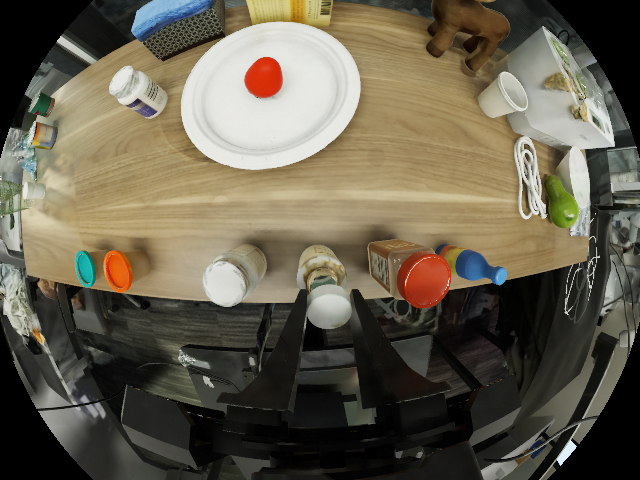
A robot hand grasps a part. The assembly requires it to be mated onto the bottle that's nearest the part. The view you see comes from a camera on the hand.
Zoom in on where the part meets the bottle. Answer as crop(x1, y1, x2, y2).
crop(270, 250, 370, 350)
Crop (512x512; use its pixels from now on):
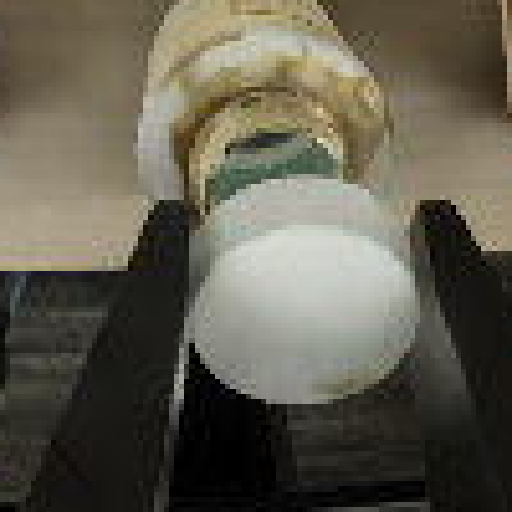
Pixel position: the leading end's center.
(298, 269)
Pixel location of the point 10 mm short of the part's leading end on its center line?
(304, 320)
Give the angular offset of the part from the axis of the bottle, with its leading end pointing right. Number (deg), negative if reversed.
4
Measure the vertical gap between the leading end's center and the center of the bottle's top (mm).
28 mm
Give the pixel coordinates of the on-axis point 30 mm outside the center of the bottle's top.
(297, 275)
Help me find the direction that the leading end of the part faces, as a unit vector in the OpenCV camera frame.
[-0.04, -0.35, 0.94]
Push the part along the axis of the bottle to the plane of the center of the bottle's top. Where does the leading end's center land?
(280, 196)
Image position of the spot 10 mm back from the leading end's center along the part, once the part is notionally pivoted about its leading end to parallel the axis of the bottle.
(306, 301)
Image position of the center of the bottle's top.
(278, 197)
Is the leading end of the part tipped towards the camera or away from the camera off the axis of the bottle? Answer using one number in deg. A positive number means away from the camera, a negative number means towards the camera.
-13
